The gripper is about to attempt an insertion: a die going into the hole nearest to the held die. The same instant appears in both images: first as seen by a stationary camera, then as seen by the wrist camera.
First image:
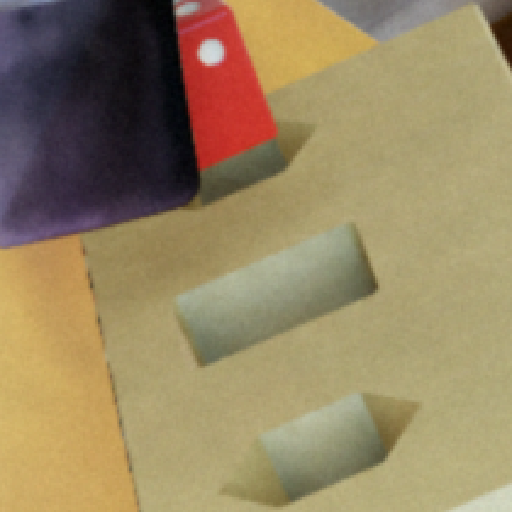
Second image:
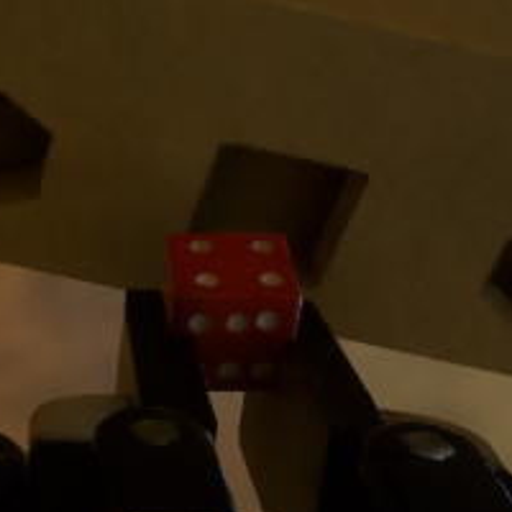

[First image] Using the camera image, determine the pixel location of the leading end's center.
(190, 143)
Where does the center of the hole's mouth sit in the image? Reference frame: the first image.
(272, 295)
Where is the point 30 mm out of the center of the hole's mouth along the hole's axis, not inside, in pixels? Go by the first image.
(146, 23)
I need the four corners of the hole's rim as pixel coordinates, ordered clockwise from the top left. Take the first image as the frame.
(168, 299), (353, 218), (380, 290), (187, 375)
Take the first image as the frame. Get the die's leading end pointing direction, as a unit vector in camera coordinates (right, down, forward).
[0.29, 0.82, 0.49]
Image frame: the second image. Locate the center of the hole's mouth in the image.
(271, 217)
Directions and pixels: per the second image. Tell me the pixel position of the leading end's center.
(218, 279)
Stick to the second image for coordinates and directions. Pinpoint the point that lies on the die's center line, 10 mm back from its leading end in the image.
(230, 324)
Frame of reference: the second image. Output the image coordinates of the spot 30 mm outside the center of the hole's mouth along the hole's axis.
(287, 359)
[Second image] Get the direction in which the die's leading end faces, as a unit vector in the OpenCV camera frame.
[0.00, -0.54, 0.84]
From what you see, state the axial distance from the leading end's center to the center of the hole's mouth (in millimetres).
15
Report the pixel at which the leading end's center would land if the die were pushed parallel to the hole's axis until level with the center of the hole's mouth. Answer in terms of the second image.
(215, 213)
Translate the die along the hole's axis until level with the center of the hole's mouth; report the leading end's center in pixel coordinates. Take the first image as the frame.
(251, 275)
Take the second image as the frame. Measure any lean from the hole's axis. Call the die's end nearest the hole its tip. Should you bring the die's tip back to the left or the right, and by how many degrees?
The right, 6°
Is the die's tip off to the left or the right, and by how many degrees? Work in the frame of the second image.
The left, 6°
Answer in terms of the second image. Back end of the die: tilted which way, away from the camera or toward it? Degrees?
Toward the camera, 2°
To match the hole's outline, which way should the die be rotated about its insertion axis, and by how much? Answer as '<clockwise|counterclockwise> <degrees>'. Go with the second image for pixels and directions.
clockwise 12
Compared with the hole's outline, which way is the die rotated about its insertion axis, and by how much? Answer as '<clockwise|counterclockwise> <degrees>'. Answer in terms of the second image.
counterclockwise 12
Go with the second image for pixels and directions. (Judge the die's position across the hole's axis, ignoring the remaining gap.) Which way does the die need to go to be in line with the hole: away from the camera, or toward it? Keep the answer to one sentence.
It needs to go away from the camera.
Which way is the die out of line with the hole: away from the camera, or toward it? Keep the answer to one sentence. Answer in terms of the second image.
It is out of line toward the camera.
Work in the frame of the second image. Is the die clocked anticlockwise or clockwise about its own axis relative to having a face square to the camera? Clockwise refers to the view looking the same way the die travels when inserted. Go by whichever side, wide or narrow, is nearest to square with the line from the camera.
Clockwise
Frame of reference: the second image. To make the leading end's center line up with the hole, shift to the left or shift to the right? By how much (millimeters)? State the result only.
7 mm right
